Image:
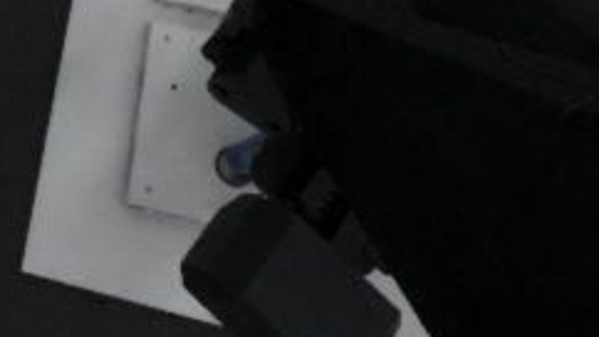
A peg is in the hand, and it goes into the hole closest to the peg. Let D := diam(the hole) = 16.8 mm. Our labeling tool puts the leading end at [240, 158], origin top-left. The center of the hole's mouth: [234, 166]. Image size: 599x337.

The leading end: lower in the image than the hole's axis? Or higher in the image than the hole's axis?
Higher

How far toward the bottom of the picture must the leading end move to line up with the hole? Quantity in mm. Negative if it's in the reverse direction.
3.3

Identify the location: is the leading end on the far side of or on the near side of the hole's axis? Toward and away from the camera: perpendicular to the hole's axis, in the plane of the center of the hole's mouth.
Far side

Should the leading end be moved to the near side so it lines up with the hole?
Yes

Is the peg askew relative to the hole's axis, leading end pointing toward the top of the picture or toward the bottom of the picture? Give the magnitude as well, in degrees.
Hard to tell from this view: probably between 11° up and 37° down. I'd look again from closer, or from another side.

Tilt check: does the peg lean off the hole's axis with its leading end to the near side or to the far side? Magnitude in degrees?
Unclear from this view: probably between 21° to the near side and 27° to the far side. I'd look again from closer, or from another side.
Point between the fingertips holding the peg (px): [258, 150]
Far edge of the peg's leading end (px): [253, 153]
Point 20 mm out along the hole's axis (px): [249, 161]
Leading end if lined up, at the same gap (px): [238, 165]
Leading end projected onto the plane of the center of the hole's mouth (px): [236, 159]
